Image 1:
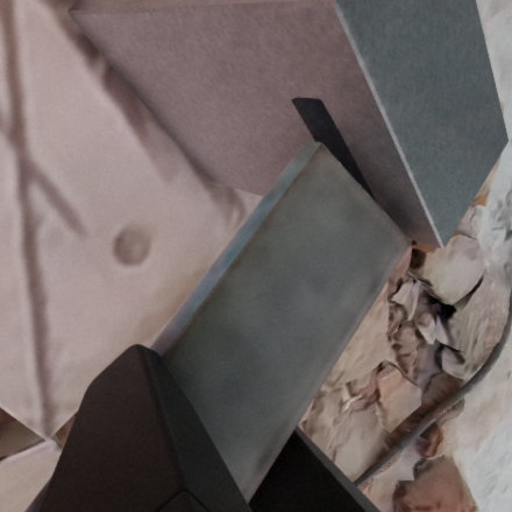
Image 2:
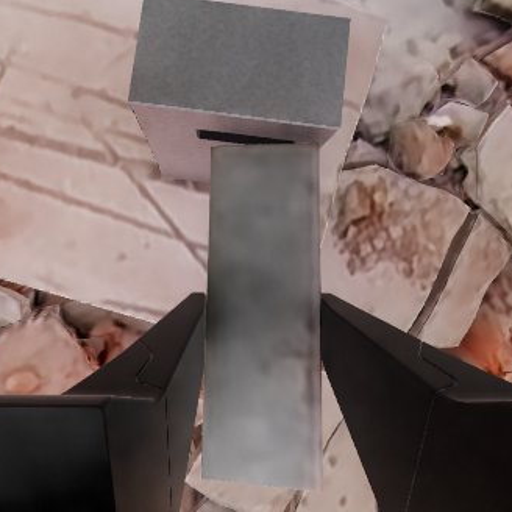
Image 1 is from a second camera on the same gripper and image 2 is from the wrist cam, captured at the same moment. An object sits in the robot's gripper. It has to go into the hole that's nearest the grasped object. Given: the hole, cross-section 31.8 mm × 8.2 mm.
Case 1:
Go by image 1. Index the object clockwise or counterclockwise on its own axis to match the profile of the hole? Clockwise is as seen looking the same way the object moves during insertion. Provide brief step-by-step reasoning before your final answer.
Across its leading end, its midline runs from (312, 140) to (402, 237)
Matched to the hole, that would run from (323, 142) to (392, 233)
So it's rolled about 11° counterclockwise
Answer: Clockwise
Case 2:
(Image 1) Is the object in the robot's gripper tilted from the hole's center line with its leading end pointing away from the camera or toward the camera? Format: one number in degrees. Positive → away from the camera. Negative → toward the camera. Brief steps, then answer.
If it were straight, the object would be seen about 64° from end-on
It's seen about 73° from end-on
Its back end leans 73 - 64 = 9° away from the camera, so its leading end points toward the camera
Answer: -9
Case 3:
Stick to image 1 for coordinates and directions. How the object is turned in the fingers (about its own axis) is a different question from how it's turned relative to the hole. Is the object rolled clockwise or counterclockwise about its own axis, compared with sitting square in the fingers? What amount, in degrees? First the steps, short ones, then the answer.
Across its leading end, its midline runs from (312, 140) to (402, 237)
Square in the fingers, that would run from (321, 142) to (393, 233)
So it's rolled about 10° counterclockwise
Answer: Counterclockwise, 10°
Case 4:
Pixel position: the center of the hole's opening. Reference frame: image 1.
(340, 161)
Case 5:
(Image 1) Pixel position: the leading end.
(361, 192)
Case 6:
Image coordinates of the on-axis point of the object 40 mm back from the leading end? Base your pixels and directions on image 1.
(238, 372)
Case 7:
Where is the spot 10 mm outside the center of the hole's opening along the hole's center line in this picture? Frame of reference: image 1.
(312, 200)
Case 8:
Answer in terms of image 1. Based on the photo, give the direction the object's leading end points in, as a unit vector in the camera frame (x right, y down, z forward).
[0.55, -0.81, 0.20]
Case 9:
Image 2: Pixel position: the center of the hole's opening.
(247, 140)
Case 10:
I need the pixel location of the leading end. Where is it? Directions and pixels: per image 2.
(264, 145)
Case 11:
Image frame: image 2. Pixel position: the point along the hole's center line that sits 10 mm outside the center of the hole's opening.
(243, 171)
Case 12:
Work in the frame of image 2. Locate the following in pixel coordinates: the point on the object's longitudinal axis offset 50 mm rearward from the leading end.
(263, 316)
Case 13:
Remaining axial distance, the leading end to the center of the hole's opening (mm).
2.8 mm
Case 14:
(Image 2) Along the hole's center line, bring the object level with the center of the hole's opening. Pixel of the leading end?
(265, 136)
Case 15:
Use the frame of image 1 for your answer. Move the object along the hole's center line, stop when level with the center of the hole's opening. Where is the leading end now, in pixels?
(369, 182)
